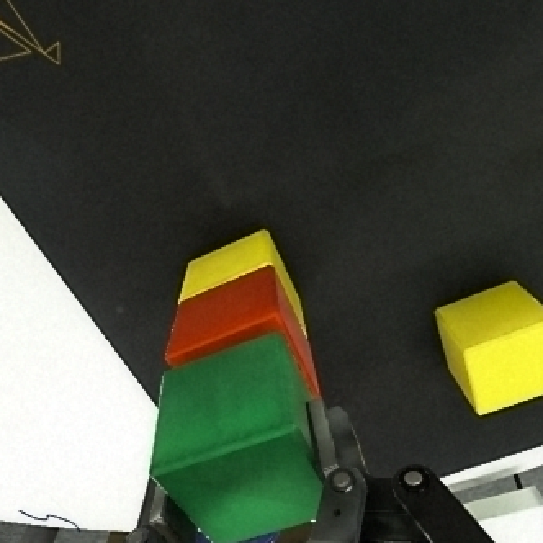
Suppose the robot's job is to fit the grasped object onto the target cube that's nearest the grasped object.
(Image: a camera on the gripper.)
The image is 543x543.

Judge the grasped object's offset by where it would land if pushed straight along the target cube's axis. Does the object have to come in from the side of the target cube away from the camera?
Yes
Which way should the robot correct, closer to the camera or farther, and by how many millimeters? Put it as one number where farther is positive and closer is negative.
-3 mm
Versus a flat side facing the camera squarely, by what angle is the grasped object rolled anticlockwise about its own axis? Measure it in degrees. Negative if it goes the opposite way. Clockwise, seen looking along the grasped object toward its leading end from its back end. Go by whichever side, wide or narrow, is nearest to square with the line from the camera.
21
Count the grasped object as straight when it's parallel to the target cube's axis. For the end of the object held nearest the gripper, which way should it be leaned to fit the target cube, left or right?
left
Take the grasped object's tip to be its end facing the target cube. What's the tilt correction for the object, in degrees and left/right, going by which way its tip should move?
2° right
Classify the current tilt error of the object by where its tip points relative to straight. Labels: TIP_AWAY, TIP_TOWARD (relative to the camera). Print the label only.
TIP_TOWARD
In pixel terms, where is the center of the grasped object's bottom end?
(245, 392)
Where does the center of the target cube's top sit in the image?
(245, 382)
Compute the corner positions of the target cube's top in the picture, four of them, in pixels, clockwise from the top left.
(163, 357), (277, 312), (321, 404), (218, 440)
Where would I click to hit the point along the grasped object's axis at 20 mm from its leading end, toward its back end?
(247, 428)
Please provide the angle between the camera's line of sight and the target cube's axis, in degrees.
36°
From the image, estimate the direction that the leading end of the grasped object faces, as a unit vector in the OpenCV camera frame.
[-0.07, -0.61, 0.79]
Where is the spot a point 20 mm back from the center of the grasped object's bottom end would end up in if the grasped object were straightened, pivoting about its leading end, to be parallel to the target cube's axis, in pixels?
(245, 424)
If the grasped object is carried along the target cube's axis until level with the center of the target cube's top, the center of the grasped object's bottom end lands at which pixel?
(245, 387)
